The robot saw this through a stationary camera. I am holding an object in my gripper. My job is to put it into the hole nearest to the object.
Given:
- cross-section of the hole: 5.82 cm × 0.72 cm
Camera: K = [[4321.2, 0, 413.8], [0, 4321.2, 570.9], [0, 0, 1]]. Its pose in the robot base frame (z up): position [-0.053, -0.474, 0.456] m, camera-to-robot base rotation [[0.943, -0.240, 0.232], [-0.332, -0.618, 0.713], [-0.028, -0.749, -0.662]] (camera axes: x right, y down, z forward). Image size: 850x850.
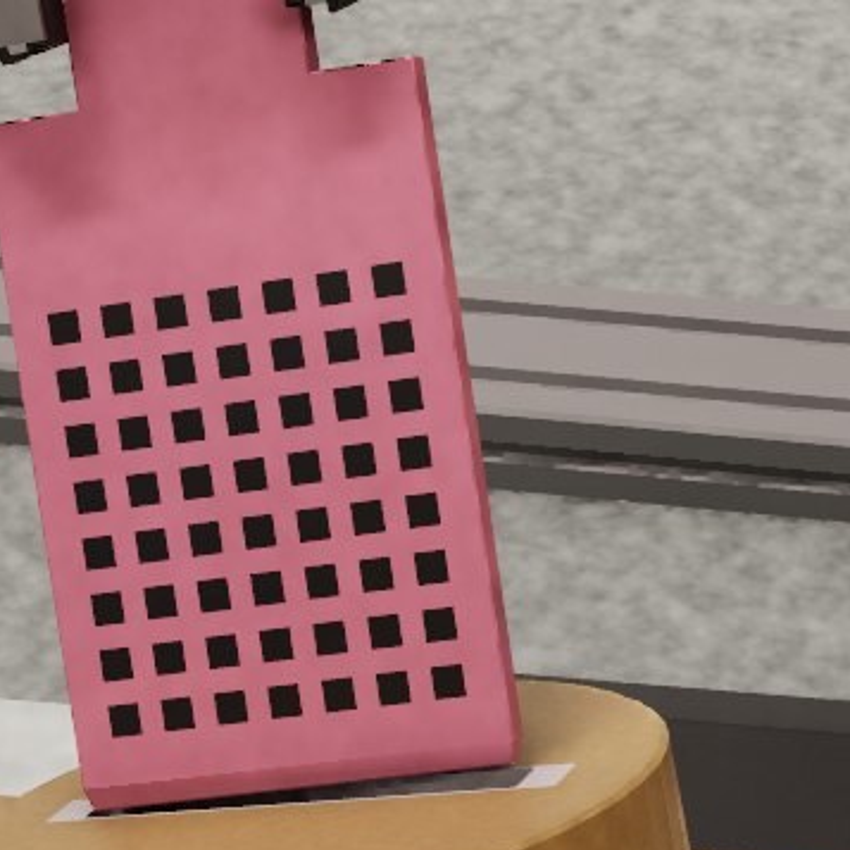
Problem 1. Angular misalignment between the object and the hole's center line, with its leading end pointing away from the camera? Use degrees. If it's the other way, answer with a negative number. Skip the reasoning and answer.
-9

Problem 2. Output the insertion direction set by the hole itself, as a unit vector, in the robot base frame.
[0.00, -0.49, -0.87]

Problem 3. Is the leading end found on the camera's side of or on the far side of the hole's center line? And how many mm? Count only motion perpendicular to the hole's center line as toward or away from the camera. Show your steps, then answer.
Leading end at [304, 786], hole at [306, 793]
Gap along the axis ≈ 0.8 mm
Pushed straight in, it lands at [305, 793]
Its miss has a component of 0.4 px away from the camera
Scale that way ≈ 2.24 px/mm
Offset = 0.4 / 2.24 = 0.2 mm
Answer: 0.2 mm to the far side

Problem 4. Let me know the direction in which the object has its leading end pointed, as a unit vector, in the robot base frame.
[-0.08, -0.61, -0.79]

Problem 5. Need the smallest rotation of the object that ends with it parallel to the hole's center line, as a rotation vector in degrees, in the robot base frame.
[8, -4, 2]

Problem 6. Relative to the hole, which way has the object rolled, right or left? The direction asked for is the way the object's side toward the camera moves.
right

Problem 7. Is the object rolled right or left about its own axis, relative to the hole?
right

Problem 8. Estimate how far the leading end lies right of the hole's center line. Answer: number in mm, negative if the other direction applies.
0.0

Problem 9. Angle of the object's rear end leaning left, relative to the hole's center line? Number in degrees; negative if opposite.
-3

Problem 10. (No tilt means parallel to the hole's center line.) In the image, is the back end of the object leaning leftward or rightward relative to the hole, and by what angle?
Rightward, 3°

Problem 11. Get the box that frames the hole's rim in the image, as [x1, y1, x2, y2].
[83, 767, 535, 818]

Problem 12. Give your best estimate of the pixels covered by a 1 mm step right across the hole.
8.1

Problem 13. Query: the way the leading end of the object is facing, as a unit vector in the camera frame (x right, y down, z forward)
[0.15, 0.99, 0.07]

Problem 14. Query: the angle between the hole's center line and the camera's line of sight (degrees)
74

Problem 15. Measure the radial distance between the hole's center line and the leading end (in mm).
0.2
